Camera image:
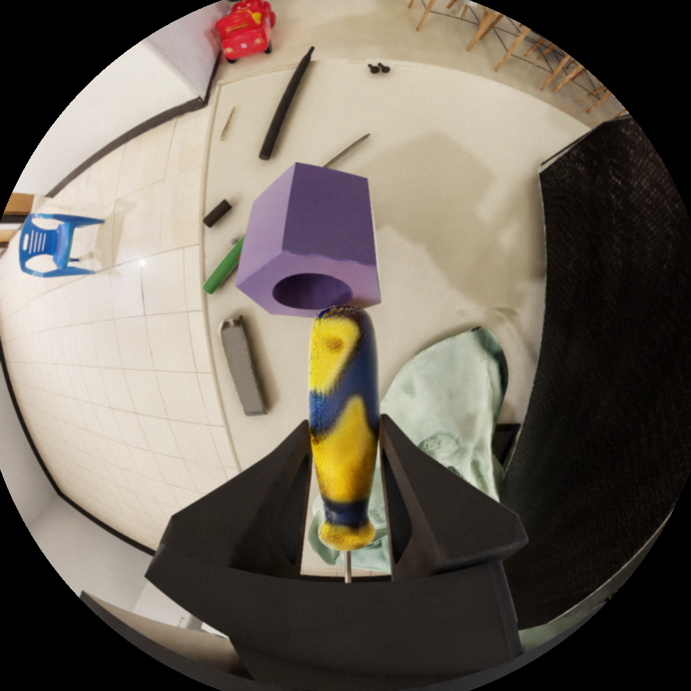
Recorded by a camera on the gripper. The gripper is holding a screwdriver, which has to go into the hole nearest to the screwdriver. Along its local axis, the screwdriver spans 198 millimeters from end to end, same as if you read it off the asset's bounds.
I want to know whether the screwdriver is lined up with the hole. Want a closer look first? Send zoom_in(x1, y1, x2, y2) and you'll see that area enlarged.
zoom_in(40, 180, 470, 610)
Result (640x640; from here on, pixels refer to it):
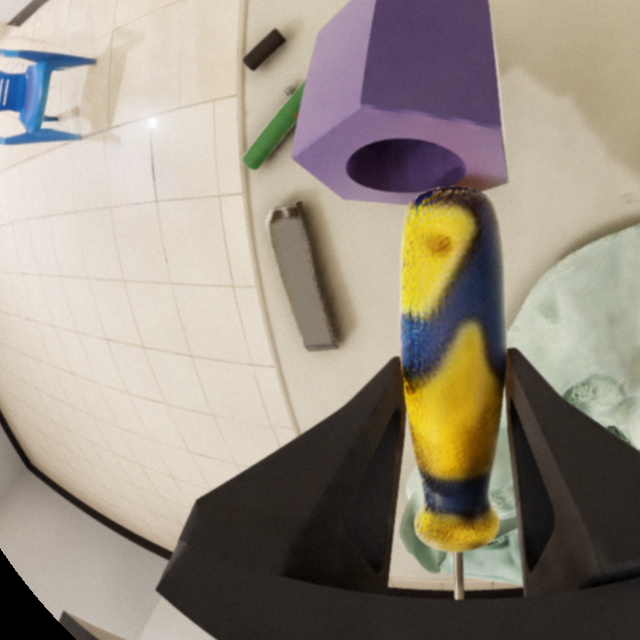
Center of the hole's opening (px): (405, 170)
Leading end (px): (450, 194)
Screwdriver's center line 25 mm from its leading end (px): (452, 277)
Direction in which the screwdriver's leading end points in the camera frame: [-0.02, -0.98, 0.17]
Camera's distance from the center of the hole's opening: 10.2 cm
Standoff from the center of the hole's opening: 1 mm
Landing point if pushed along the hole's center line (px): (450, 190)
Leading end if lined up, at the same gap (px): (405, 174)
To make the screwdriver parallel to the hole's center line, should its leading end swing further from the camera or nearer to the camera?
Further
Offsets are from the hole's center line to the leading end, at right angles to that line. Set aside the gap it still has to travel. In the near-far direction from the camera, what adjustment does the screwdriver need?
Move it nearer the camera.
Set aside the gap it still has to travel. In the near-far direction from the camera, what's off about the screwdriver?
It's too far from the camera.
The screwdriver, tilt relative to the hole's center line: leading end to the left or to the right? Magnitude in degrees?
0°
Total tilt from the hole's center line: 4°
